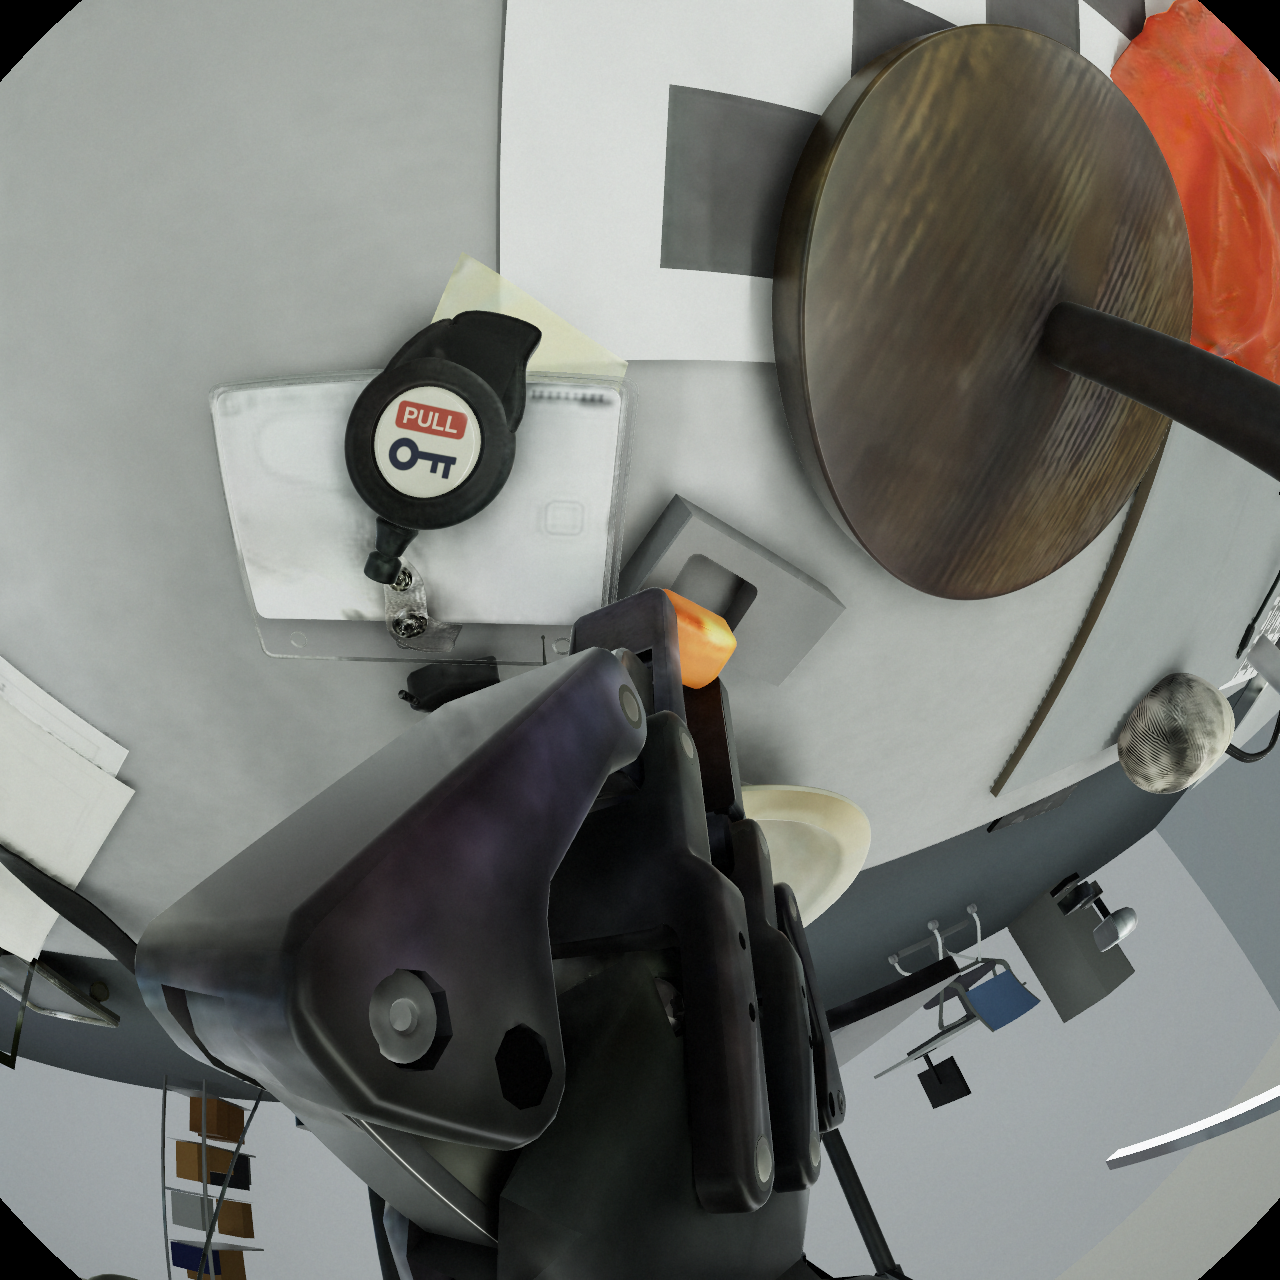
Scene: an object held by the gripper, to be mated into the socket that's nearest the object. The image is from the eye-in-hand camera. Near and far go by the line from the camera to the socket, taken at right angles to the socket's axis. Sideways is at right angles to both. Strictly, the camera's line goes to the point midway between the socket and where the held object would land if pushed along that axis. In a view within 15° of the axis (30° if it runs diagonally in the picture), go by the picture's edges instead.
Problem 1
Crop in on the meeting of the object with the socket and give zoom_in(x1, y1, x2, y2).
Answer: zoom_in(540, 430, 820, 710)
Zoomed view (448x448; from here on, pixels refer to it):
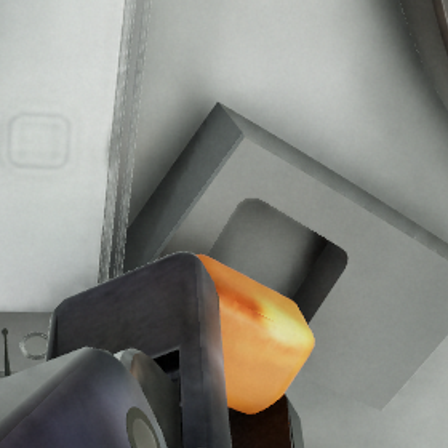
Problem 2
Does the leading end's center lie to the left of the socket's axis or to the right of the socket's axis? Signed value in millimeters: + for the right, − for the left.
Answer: -10.1
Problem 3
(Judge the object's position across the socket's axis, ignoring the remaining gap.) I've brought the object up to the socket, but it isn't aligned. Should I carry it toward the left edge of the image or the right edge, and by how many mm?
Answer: The right edge, 10.1 mm
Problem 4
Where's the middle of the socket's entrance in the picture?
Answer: [272, 271]
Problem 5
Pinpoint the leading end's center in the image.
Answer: [218, 313]
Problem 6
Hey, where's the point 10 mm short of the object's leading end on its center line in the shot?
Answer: [240, 354]
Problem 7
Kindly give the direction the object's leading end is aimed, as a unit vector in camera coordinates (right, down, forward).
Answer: [-0.25, -0.59, 0.77]
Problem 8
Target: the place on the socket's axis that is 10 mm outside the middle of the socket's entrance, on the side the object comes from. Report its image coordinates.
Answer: [296, 309]
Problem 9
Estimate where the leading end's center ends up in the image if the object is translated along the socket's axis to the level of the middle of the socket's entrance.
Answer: [209, 295]
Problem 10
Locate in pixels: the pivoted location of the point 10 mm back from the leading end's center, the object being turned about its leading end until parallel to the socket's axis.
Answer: [240, 354]
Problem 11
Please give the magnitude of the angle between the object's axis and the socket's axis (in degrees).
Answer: 0 degrees
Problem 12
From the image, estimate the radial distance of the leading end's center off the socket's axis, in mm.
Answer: 10.3 mm
